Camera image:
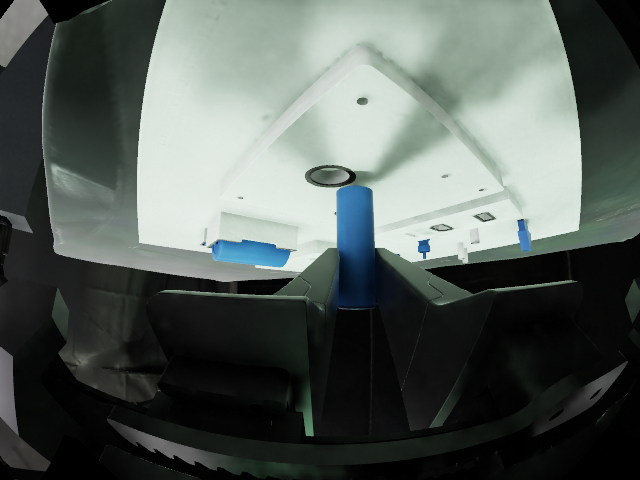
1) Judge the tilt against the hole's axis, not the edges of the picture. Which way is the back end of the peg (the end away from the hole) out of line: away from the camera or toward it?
Away from the camera
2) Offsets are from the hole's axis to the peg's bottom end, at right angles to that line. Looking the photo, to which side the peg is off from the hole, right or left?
Right
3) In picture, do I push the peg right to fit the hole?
No
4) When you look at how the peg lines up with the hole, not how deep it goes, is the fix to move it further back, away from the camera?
No
